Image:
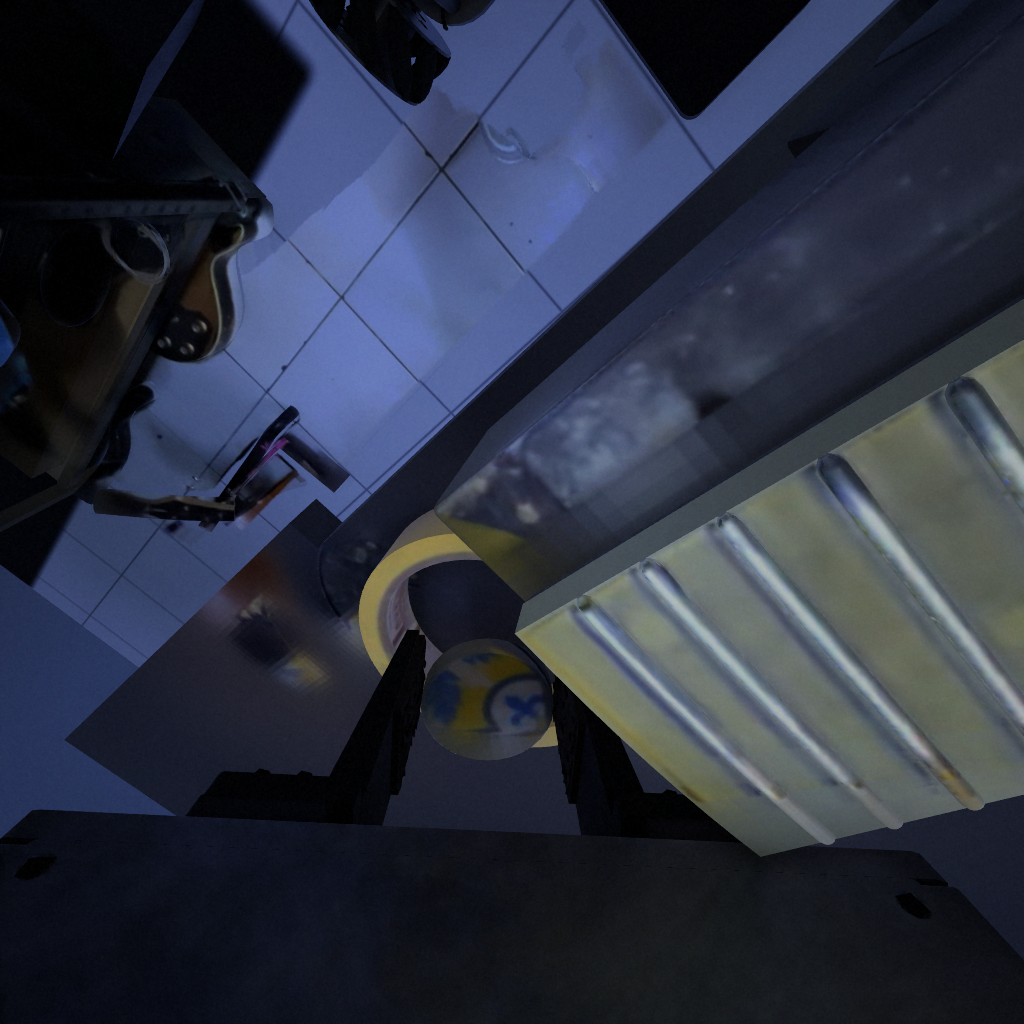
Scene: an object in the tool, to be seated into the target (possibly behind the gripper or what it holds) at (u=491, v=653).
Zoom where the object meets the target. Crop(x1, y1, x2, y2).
crop(310, 430, 760, 880)
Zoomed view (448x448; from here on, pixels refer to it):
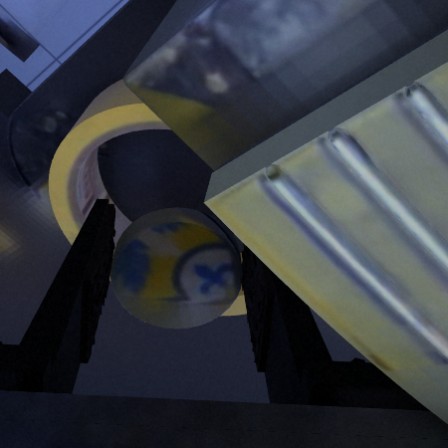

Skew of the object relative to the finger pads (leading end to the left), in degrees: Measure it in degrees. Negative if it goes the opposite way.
0.2

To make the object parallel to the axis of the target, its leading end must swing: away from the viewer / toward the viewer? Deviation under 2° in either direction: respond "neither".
Toward

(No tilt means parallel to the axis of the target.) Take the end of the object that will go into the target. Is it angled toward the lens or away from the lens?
Away from the lens

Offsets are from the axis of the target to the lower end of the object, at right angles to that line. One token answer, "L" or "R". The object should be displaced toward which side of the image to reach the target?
L

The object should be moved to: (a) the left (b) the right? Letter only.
a

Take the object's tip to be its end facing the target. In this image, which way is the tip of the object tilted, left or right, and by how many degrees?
Left, 10.7 degrees

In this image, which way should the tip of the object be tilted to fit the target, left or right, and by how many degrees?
Right, 10.7 degrees

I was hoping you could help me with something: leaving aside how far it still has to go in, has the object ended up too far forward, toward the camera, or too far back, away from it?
back

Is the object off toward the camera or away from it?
away

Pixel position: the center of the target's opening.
(180, 222)

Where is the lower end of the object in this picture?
(177, 257)

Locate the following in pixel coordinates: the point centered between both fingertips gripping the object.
(179, 240)

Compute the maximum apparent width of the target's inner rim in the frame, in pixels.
230 px

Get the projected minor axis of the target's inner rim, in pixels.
158 px

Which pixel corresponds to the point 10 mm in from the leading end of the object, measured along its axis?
(176, 277)

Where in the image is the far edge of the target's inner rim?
(157, 289)

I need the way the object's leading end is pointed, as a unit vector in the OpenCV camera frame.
[-0.02, -0.35, 0.94]

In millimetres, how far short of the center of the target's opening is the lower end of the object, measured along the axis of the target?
9 mm

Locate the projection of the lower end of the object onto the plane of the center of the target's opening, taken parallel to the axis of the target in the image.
(184, 238)
